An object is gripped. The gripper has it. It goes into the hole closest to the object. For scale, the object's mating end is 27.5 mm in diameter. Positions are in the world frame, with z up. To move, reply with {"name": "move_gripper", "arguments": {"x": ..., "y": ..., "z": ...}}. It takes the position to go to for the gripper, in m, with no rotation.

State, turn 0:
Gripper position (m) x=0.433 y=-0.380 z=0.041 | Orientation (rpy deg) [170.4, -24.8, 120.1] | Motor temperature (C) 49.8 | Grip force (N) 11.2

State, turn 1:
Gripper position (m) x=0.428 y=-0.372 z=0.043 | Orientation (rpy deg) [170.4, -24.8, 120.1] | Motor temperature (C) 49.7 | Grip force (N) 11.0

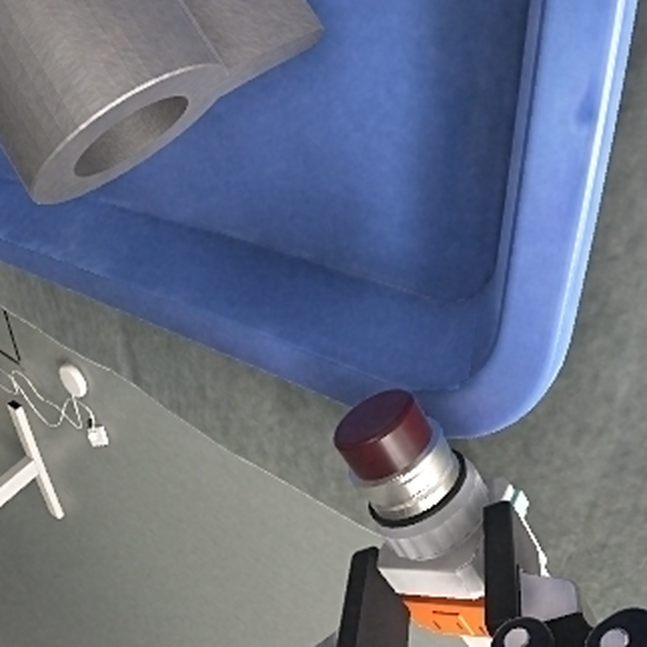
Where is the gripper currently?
x=0.428 y=-0.372 z=0.043
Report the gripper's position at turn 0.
x=0.433 y=-0.380 z=0.041
